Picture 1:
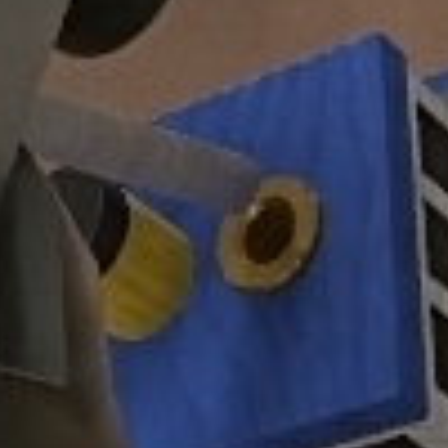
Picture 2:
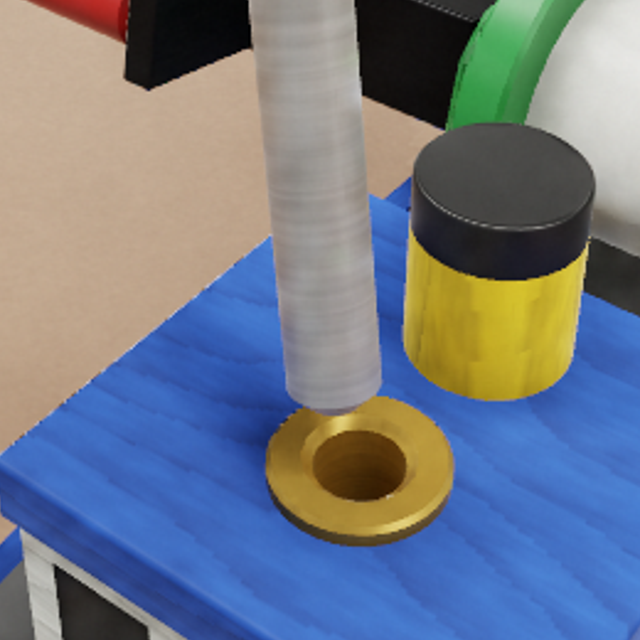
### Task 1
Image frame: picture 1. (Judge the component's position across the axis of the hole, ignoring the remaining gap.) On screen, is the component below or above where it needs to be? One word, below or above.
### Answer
above
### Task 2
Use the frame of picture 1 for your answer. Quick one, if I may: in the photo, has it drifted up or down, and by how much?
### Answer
Up, 3.1 mm
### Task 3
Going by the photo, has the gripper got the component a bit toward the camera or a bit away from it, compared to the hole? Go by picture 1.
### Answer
A bit toward the camera, 2.8 mm.
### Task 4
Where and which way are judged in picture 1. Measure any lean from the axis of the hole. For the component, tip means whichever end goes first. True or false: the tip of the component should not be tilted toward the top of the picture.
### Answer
True
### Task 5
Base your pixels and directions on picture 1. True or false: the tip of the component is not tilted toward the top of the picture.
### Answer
False
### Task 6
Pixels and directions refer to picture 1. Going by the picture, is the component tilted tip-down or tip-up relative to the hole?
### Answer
tip-up
